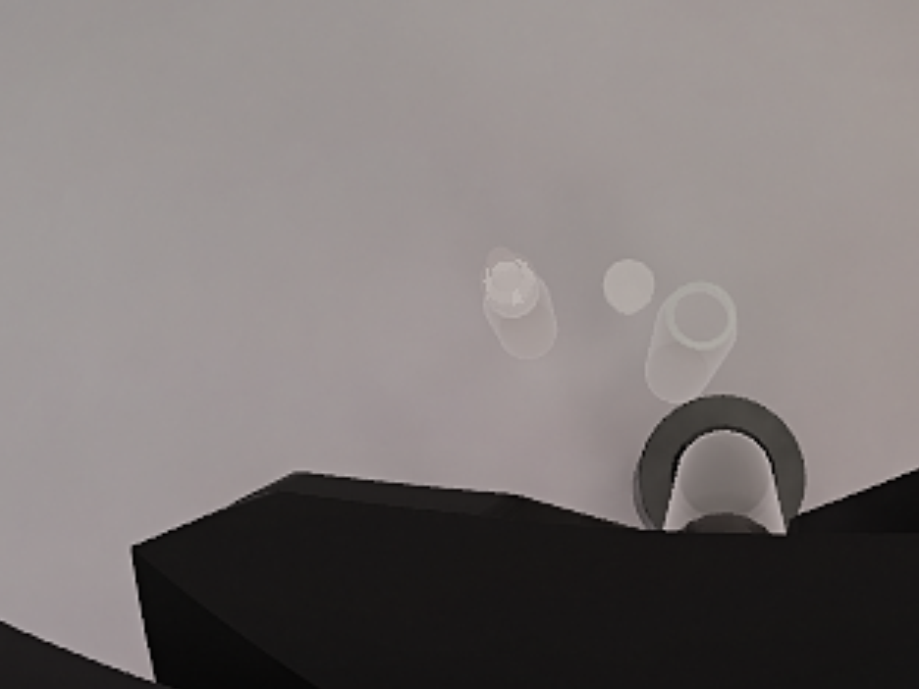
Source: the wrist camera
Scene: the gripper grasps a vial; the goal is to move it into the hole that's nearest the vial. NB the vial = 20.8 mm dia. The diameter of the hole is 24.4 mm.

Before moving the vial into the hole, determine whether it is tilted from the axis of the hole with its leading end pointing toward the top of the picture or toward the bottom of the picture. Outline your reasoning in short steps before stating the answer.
Leading end at (724, 474)
30 mm back along its center line: (723, 516)
If it were straight, that would be at (747, 463)
The difference has a component of 51.7 px toward the bottom of the picture
At about 5.29 px/mm, that's 51.7 / 5.29 = 9.8 mm
Its rear end leans asin(9.8 / 30) = 19° that way, so its leading end points toward the top of the picture
=> up

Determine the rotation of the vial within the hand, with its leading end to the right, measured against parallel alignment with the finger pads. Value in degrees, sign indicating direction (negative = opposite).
0

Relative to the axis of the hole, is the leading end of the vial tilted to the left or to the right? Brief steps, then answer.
Leading end at (724, 474)
30 mm back along its center line: (723, 516)
If it were straight, that would be at (747, 463)
The difference has a component of 22.5 px to the left
At about 5.28 px/mm, that's 22.5 / 5.28 = 4.3 mm
Its rear end leans asin(4.3 / 30) = 8° that way, so its leading end points to the right
=> right

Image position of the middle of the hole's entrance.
(723, 477)

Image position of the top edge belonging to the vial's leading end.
(723, 429)

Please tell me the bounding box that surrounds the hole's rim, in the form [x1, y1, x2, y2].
[671, 425, 776, 530]

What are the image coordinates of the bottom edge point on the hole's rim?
(724, 530)

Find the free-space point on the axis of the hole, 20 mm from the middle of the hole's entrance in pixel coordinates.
(738, 471)

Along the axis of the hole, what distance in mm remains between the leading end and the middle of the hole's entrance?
Unclear from nearly end-on: about 0 to 10 mm. A side view would settle it.

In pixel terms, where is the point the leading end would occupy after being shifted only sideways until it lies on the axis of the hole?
(726, 476)

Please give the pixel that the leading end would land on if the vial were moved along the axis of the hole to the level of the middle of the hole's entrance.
(722, 475)
